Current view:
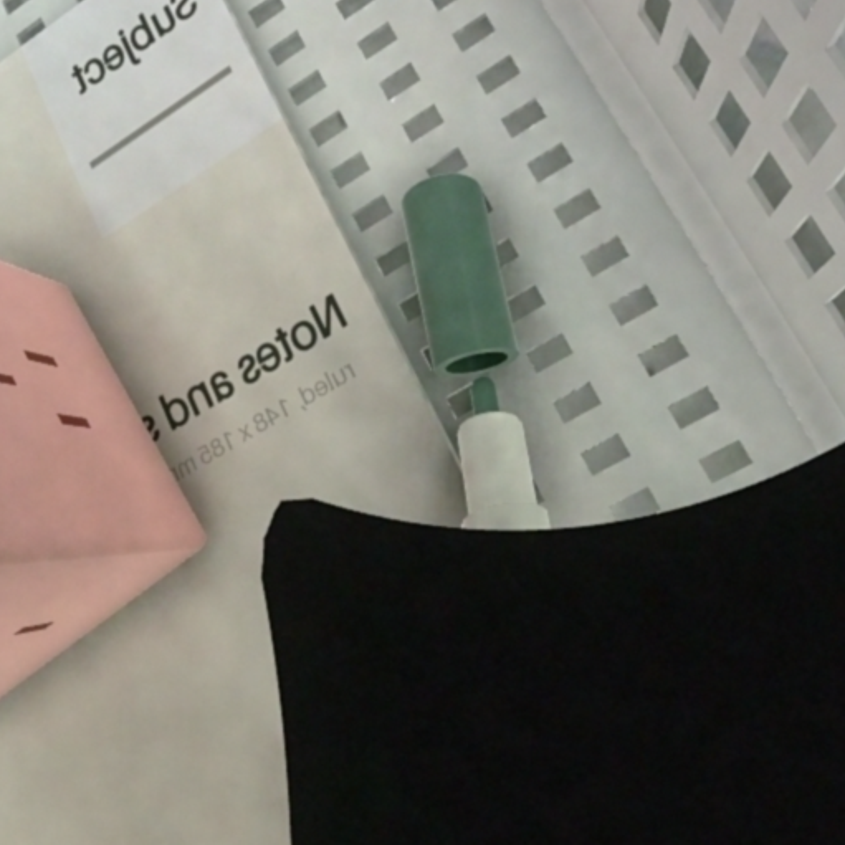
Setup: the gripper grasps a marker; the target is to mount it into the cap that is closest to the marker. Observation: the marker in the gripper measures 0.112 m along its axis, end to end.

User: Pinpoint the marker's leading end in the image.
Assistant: [481, 379]
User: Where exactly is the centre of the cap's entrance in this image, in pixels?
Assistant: [476, 362]
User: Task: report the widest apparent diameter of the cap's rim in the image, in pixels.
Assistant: 64
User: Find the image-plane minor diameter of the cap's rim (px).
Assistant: 17
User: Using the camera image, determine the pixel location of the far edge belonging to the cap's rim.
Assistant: [478, 371]
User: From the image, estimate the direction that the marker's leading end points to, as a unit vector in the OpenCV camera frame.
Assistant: [-0.12, -0.88, 0.46]
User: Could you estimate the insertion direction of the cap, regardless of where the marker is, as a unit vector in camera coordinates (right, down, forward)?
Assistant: [-0.19, -0.96, 0.20]
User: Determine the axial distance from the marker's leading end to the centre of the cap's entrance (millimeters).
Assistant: 3.4
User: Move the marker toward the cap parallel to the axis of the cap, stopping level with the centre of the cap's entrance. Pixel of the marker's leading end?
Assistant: [477, 358]
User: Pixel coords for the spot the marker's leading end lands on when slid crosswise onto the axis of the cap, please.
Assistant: [481, 383]
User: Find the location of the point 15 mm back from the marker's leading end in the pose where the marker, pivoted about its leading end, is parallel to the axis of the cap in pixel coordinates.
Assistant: [501, 474]
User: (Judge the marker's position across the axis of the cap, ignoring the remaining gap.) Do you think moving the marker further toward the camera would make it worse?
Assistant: Yes
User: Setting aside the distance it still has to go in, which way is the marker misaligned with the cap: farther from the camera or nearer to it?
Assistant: Nearer
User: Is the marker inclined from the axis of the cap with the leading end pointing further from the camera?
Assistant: yes
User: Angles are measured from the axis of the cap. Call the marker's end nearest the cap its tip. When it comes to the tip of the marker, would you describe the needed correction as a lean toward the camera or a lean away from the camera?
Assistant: Toward
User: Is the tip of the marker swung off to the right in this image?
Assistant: Yes.
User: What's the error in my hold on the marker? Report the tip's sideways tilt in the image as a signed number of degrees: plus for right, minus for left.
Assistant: 2°
